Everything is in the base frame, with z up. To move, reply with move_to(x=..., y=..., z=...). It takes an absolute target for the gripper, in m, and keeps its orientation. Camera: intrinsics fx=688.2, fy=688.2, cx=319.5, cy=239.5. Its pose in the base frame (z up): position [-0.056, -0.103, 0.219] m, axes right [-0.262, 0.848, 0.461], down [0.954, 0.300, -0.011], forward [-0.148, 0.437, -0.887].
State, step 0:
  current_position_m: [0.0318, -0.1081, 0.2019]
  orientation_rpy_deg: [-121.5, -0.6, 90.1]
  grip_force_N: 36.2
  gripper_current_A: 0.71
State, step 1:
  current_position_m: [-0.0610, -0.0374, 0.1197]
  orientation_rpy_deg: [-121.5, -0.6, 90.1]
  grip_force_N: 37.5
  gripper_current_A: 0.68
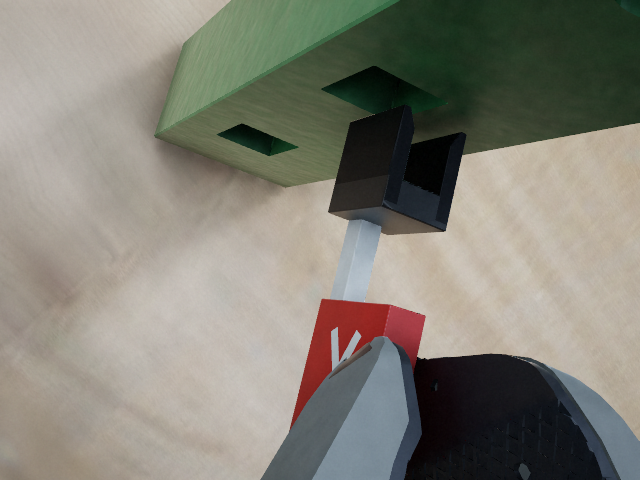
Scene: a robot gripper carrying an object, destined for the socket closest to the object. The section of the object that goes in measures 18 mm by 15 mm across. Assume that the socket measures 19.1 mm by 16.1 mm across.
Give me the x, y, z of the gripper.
[-0.0610, -0.0374, 0.1197]

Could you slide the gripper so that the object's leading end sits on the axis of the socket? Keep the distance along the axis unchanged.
move_to(x=-0.0610, y=-0.0462, z=0.1232)

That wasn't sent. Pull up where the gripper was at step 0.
[0.0318, -0.1081, 0.2019]
